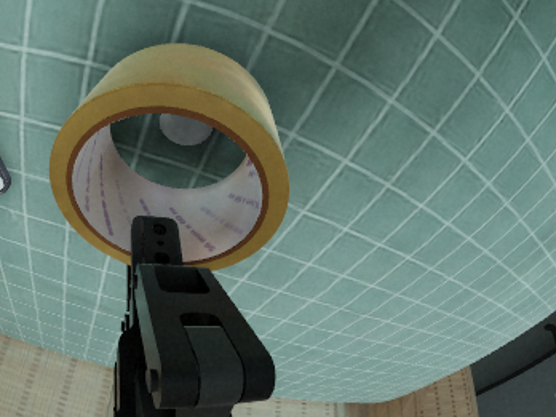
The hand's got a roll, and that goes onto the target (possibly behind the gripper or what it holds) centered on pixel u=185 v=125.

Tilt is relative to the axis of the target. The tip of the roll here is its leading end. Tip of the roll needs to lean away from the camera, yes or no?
No
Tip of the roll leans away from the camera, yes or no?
Yes
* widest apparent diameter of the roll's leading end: 183 px
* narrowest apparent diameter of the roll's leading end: 157 px
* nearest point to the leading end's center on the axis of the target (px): (183, 132)
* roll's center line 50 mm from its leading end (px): (165, 194)
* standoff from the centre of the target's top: 8.1 mm
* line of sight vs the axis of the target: 30°
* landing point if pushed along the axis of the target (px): (181, 125)
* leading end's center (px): (179, 132)
